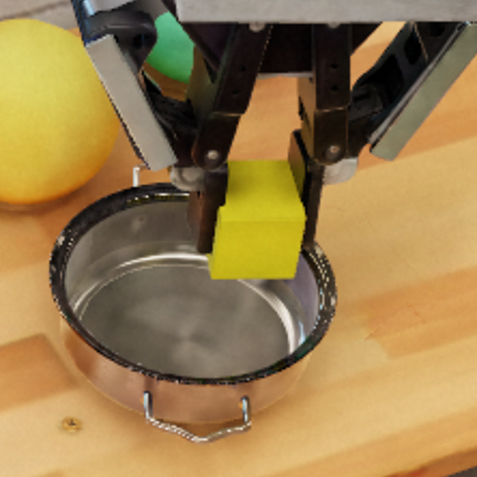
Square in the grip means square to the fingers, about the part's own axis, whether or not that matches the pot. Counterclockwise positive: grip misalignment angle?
-3°
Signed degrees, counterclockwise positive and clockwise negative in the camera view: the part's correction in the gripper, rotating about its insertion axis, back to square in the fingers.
3°
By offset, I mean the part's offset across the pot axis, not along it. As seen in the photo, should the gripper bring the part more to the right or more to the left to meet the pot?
It should bring it more to the left.
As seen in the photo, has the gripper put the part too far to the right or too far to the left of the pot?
It has put it too far to the right.
